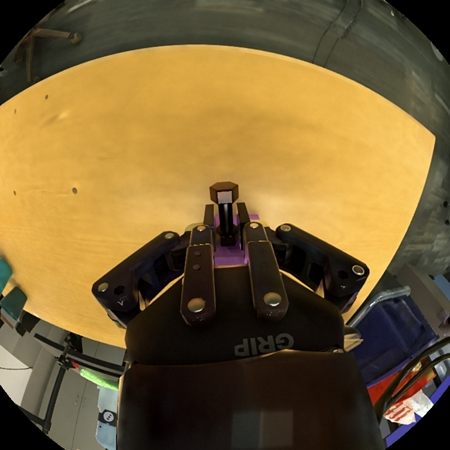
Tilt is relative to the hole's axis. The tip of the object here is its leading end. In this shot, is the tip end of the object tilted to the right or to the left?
It's tilted to the right.
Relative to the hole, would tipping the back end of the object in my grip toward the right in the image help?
Yes
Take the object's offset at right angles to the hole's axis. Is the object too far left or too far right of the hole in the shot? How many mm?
Left, 8.7 mm
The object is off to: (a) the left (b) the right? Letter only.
a
